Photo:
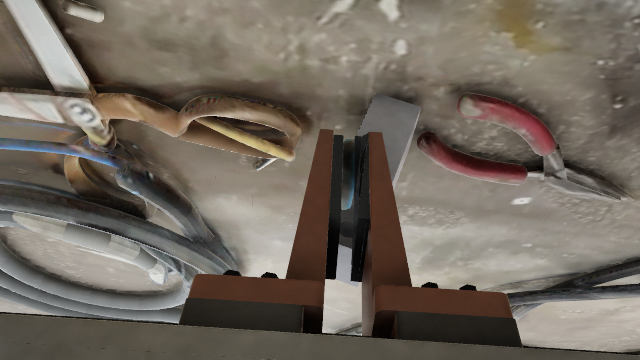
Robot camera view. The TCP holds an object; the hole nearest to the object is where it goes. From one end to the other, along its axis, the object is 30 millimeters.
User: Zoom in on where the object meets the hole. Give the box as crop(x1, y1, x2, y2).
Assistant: crop(280, 130, 410, 260)
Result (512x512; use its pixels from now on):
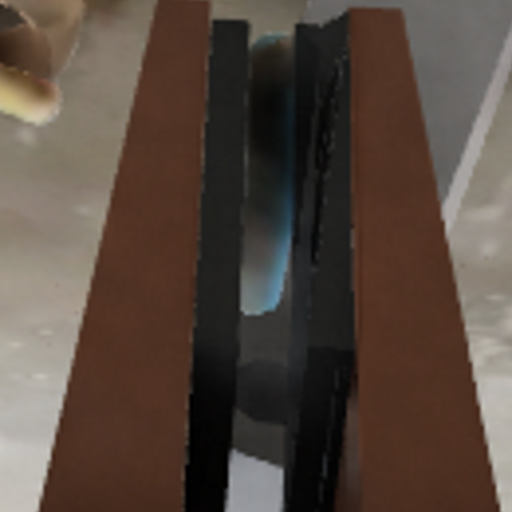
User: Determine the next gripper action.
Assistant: Swing the object's rear end 12° to the near side, pivoting on its leading end. Move the object 2.5 mm right and 5.4 mm to the near side. Then push it straight in.
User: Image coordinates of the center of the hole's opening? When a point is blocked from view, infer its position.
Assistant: x=267, y=391
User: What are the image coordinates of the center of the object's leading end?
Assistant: x=252, y=303
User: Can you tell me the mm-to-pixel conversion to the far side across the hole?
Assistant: 9.8
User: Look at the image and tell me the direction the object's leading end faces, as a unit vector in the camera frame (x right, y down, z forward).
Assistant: [-0.03, 0.72, 0.69]
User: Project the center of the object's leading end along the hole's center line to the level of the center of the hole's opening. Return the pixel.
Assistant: x=248, y=335
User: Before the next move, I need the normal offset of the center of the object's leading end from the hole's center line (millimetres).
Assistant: 5.9
